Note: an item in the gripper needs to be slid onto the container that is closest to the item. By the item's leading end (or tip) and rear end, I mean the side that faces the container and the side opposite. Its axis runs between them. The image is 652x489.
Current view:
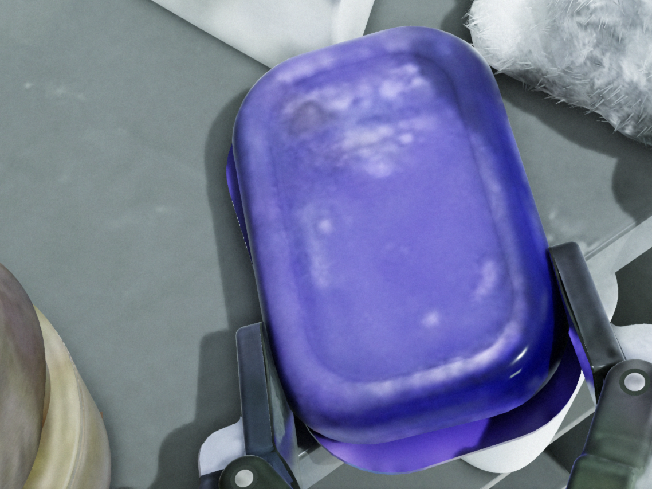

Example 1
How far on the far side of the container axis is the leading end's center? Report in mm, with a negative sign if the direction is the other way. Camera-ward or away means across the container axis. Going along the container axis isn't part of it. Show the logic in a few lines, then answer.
Leading end at (389, 223), container at (395, 251)
Gap along the axis ≈ 7.7 mm
Pushed straight on, it lands at (389, 236)
Its miss has a component of 15.3 px away from the camera
Scale that way ≈ 3.53 px/mm
Offset = 15.3 / 3.53 = 4.3 mm
Answer: 4.3

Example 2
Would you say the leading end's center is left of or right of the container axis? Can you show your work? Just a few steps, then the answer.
Leading end at (389, 223), container at (395, 251)
Gap along the axis ≈ 7.7 mm
Pushed straight on, it lands at (389, 236)
Its miss has a component of 6.5 px left
Scale that way ≈ 3.89 px/mm
Offset = 6.5 / 3.89 = 1.7 mm
Answer: Left

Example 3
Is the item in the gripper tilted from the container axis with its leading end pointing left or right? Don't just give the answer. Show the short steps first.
Leading end at (389, 223)
10 mm back along its center line: (382, 206)
If it were straight, that would be at (389, 205)
The difference has a component of 6.8 px left
At about 4.09 px/mm, that's 6.8 / 4.09 = 1.7 mm
Its rear end leans asin(1.7 / 10) = 10° that way, so its leading end points right
Answer: Right

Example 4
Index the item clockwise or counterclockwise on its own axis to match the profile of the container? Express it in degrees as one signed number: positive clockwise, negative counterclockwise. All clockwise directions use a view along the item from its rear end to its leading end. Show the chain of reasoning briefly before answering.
Across its leading end, its midline runs from (253, 260) to (529, 185)
Matched to the container, that would run from (256, 273) to (524, 171)
So it's rolled about 6° clockwise
Answer: -6

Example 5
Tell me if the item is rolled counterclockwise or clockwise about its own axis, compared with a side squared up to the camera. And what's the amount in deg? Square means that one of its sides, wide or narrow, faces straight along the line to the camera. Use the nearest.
Clockwise, 7°

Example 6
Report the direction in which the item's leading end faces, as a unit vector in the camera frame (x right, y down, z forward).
[0.24, 0.43, 0.87]
